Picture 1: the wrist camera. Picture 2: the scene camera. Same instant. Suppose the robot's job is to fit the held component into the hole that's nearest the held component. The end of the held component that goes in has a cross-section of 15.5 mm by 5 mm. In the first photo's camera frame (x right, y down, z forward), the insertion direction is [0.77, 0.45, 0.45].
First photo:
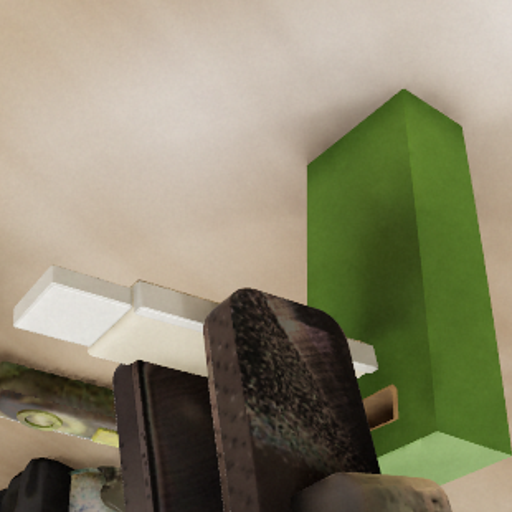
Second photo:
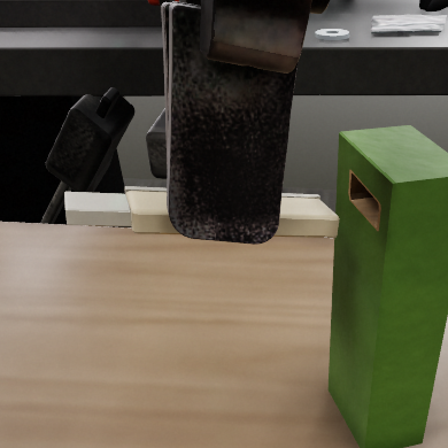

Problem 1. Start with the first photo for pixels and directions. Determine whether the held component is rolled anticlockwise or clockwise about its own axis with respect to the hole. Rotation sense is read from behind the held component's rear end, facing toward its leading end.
anticlockwise

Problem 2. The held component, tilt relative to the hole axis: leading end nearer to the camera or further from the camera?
further

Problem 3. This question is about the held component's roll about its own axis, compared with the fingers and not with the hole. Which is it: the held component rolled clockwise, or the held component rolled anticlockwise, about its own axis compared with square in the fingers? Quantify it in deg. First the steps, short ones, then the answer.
Across its leading end, its midline runs from (341, 363) to (347, 389)
Square in the fingers, that would run from (341, 363) to (347, 390)
So it's rolled about 1° anticlockwise
=> anticlockwise, 1 degree

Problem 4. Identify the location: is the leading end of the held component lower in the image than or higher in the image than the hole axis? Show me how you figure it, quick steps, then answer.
Leading end at (344, 376), hole at (358, 419)
Gap along the axis ≈ 6.8 mm
Pushed straight in, it lands at (374, 387)
Its miss has a component of 34.5 px toward the top of the picture
Scale that way ≈ 5.85 px/mm
Offset = 34.5 / 5.85 = 5.9 mm
=> higher

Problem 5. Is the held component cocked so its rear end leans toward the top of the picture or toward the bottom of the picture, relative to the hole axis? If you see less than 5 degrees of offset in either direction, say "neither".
down

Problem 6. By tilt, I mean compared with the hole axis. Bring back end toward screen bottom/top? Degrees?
Toward screen top, 7°
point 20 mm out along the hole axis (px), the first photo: (264, 385)
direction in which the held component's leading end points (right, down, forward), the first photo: [0.76, 0.34, 0.56]
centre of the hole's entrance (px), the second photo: (363, 199)
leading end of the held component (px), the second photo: (328, 215)
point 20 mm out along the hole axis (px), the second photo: (276, 210)
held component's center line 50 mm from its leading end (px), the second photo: (95, 208)
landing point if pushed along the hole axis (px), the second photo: (355, 212)
